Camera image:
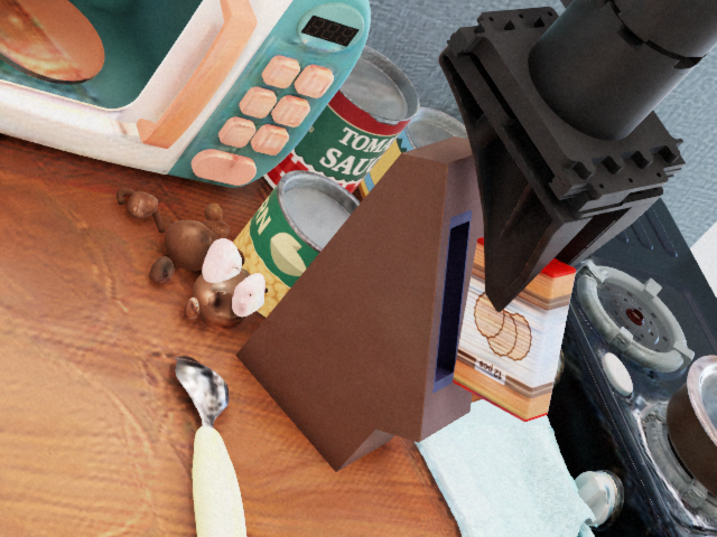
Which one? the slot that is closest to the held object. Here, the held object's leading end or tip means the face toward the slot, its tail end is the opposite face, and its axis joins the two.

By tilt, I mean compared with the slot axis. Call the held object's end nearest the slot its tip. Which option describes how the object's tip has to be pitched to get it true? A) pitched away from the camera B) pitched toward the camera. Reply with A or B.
B
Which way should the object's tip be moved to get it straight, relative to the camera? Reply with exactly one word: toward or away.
toward
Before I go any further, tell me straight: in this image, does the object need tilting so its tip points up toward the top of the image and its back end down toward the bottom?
No
